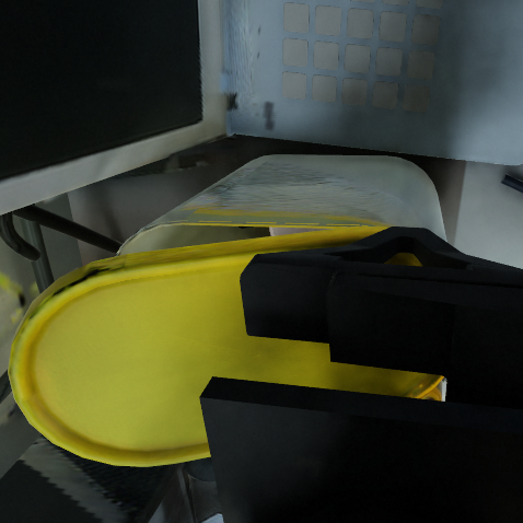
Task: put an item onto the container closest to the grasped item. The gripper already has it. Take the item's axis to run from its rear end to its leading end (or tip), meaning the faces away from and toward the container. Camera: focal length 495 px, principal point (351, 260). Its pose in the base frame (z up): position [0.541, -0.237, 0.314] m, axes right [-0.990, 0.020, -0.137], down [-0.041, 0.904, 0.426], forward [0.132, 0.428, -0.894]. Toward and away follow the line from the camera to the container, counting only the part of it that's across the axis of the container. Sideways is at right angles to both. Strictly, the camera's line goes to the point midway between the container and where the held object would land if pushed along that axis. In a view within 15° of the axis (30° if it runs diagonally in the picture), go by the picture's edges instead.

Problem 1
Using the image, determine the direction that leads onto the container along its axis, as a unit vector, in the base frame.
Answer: [0.00, 0.00, -1.00]

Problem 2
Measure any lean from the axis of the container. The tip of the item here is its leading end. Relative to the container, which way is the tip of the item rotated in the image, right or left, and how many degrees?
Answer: Left, 20 degrees

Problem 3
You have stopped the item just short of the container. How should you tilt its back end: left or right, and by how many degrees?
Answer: Left, 20°

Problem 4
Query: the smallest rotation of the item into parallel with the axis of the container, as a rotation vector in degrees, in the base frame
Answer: [1, 22, 0]

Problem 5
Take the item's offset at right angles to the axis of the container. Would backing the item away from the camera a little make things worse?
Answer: No

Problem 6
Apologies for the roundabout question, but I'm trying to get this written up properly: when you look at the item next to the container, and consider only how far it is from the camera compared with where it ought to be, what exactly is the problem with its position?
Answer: It's too close to the camera

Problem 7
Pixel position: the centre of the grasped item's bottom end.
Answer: (258, 343)

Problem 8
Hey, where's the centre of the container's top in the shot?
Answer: (277, 309)

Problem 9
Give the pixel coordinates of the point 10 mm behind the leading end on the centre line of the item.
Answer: (260, 358)

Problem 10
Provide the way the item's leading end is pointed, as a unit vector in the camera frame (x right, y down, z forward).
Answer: [-0.24, -0.43, 0.87]

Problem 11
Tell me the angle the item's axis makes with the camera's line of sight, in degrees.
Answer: 35

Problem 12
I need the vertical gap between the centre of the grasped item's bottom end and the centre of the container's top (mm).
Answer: 32.4

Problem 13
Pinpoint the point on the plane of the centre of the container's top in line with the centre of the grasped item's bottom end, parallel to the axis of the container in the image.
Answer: (280, 301)

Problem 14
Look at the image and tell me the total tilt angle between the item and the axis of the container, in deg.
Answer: 22
